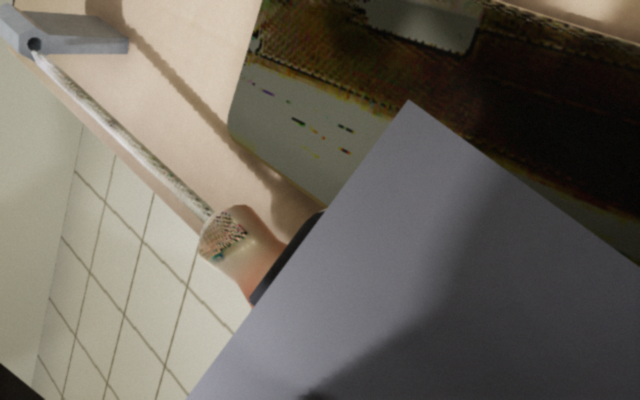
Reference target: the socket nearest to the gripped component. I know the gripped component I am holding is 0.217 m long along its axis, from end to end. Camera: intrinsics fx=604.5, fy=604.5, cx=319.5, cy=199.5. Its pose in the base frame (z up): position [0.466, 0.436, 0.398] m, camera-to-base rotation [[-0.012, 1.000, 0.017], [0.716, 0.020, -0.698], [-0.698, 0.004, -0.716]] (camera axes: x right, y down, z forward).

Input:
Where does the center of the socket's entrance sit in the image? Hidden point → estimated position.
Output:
(35, 44)
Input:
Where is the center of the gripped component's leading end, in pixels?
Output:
(33, 52)
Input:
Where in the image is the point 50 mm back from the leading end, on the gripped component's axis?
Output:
(94, 109)
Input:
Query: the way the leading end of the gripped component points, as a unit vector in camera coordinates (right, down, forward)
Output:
[-0.69, -0.54, 0.48]
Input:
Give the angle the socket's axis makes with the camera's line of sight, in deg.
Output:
24°
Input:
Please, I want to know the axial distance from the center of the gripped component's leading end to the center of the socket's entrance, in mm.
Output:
5.6 mm
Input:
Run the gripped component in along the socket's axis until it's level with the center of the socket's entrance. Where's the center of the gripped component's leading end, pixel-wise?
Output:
(29, 48)
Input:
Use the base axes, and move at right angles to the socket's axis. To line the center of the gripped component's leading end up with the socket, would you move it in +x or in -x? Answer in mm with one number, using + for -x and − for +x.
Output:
+1.8
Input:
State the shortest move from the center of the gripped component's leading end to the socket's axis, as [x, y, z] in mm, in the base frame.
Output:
[-1.8, 0.9, -2.0]
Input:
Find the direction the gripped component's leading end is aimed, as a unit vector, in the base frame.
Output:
[-0.53, -0.84, 0.13]
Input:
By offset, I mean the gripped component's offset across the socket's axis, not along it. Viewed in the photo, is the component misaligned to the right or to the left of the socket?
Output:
Left
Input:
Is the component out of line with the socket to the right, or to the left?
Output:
left
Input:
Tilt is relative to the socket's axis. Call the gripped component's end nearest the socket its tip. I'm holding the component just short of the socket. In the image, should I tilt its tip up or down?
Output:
Down
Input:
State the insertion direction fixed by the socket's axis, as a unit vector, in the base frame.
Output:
[-0.45, -0.89, 0.00]
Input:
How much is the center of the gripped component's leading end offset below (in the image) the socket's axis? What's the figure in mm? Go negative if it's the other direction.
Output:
+0.9
